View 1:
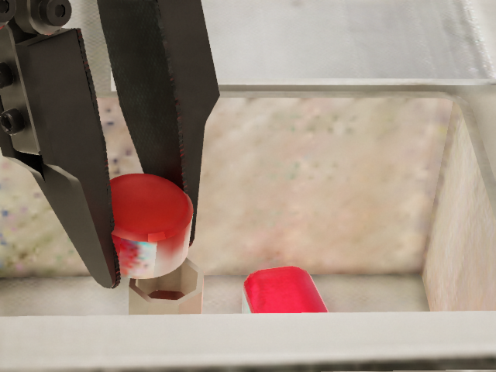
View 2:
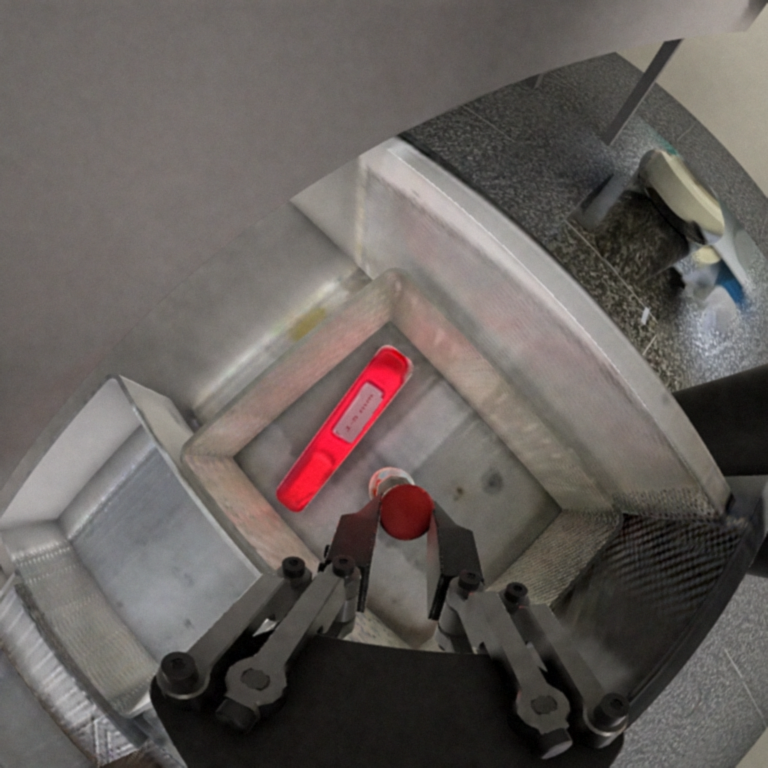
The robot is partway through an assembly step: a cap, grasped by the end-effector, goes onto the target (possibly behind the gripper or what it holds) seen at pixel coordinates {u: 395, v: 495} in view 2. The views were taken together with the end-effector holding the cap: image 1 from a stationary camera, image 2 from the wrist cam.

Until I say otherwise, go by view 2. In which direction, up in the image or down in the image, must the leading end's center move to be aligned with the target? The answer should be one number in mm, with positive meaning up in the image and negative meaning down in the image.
+6.1
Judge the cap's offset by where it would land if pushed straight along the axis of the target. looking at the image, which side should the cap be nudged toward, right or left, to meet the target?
left
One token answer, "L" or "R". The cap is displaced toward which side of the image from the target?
R
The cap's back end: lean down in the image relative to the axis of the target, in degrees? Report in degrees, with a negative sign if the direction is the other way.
-4
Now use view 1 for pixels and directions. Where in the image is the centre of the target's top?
[166, 278]
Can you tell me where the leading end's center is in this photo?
[137, 245]
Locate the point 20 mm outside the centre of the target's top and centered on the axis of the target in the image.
[168, 210]
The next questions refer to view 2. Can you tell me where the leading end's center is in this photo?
[404, 510]
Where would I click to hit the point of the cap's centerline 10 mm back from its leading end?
[406, 512]
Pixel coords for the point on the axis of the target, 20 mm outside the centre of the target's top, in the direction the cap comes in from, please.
[399, 499]
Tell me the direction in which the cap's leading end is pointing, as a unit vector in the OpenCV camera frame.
[-0.02, 0.26, 0.97]
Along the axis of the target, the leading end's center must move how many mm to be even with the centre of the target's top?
8.4 mm
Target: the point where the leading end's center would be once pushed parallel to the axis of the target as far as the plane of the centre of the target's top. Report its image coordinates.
[402, 508]
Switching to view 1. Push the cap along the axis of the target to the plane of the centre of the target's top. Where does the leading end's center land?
[137, 273]
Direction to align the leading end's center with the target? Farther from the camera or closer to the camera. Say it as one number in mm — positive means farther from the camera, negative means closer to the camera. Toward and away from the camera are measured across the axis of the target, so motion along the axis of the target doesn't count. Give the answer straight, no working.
-1.6
